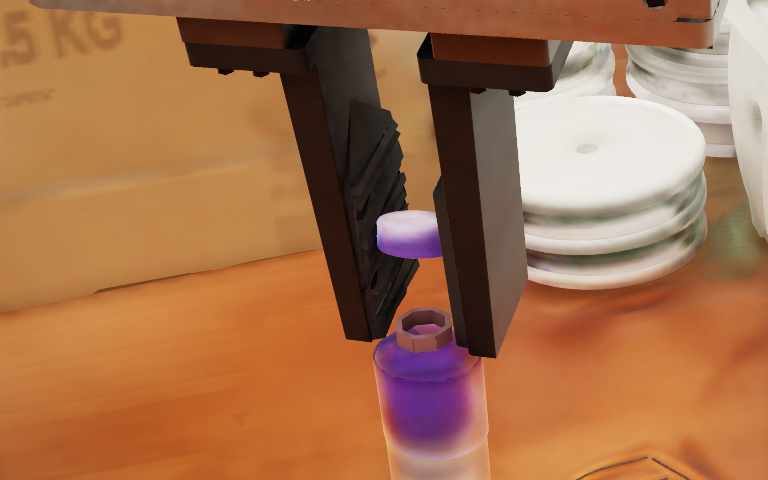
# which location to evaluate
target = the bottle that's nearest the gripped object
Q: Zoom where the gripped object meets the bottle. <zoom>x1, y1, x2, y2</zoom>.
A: <zoom>330, 210, 510, 390</zoom>
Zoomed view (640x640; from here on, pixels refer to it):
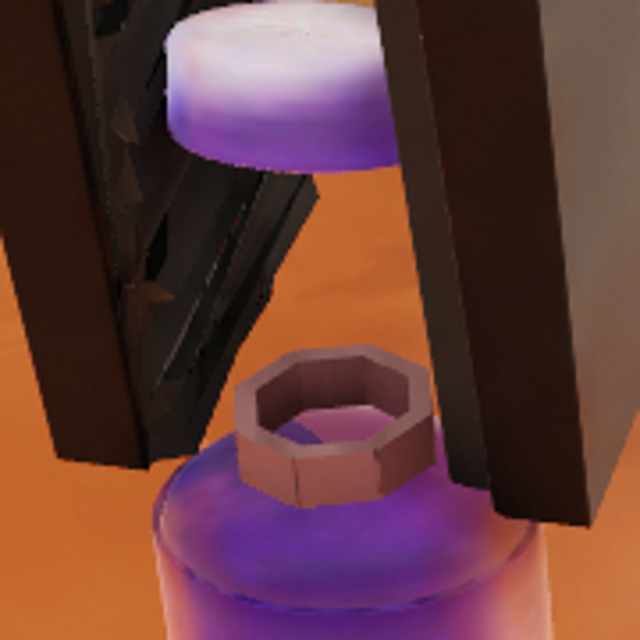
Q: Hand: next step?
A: Tilt the gripped object's top 6° to the left and 13° nearer to the camera, pivoting on its lower end. Move the gripped object 3.5 mm nearer to the camera. Then slide it straight on.
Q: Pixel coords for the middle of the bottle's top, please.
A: (332, 400)
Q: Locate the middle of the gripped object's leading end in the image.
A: (305, 139)
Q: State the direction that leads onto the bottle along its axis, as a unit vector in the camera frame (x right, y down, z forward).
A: [0.11, 0.86, 0.50]
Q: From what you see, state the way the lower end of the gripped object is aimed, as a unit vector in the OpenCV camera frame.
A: [0.01, 0.96, 0.29]
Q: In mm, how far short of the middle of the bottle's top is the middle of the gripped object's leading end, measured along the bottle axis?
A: 17.5 mm
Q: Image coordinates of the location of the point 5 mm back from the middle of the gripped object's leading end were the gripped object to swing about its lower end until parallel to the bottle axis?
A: (298, 72)
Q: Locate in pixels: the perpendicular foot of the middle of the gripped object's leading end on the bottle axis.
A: (306, 168)
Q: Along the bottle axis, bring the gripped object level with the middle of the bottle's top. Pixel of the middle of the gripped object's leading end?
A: (331, 370)
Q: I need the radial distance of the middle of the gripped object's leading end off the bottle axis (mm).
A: 3.5 mm
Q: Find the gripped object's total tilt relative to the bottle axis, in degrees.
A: 15°
